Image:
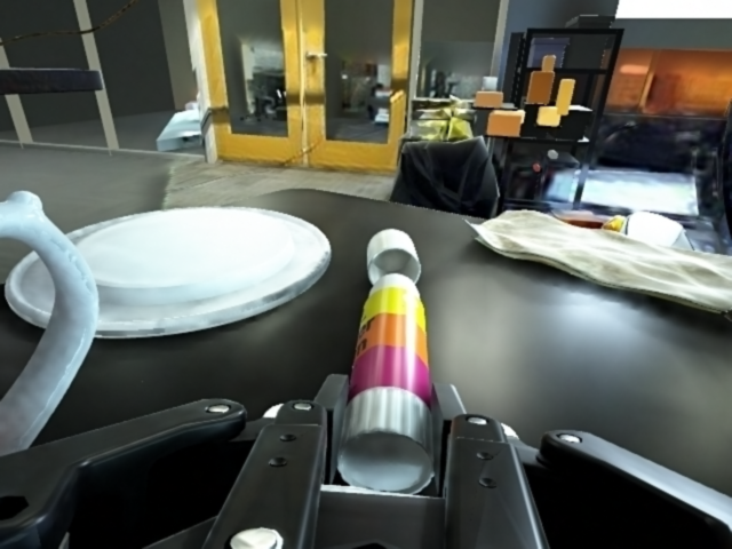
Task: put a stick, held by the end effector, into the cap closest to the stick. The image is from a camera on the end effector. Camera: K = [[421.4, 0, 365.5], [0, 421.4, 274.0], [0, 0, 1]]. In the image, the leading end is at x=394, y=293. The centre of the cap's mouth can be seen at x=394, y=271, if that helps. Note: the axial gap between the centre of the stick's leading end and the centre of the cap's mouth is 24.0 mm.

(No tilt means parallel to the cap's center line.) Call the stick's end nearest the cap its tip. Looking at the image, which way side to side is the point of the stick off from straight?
Right
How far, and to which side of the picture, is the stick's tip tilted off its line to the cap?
6° to the right
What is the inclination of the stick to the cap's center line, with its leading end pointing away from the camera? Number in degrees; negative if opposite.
1
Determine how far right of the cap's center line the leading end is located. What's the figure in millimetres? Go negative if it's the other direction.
-2.0
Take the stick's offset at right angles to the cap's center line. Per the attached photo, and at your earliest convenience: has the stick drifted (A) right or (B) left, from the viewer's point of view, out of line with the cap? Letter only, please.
B
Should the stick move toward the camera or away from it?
toward
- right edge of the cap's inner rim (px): x=418, y=266
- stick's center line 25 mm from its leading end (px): x=393, y=319
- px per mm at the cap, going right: 1.7
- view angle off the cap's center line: 26°
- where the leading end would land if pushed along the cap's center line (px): x=391, y=273
